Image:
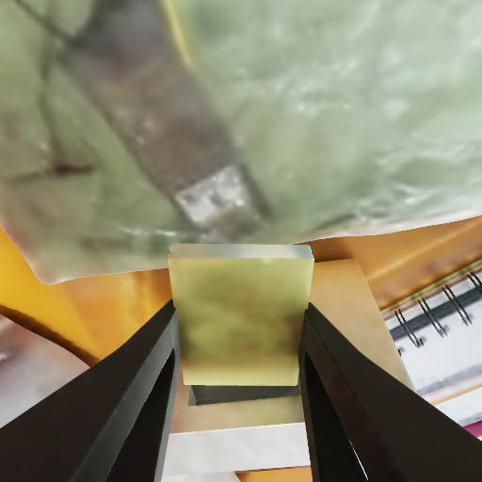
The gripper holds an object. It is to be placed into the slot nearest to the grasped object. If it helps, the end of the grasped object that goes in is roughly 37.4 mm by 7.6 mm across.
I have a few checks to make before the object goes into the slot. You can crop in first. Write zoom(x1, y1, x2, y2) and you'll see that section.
zoom(100, 170, 380, 450)
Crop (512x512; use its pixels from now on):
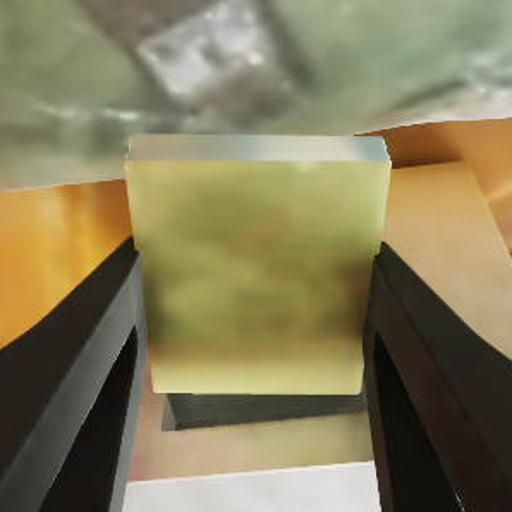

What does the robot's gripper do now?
Swing the object's back end 9 degrees to the left, pivoting on its leading end. Then slide it straight in.
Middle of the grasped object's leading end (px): [256, 379]
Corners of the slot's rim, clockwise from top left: [165, 391], [360, 373], [366, 413], [160, 432]
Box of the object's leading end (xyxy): [153, 361, 360, 397]
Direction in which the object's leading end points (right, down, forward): [-0.01, 0.85, 0.53]
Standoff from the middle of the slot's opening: 7.2 mm
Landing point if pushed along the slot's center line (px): [262, 403]
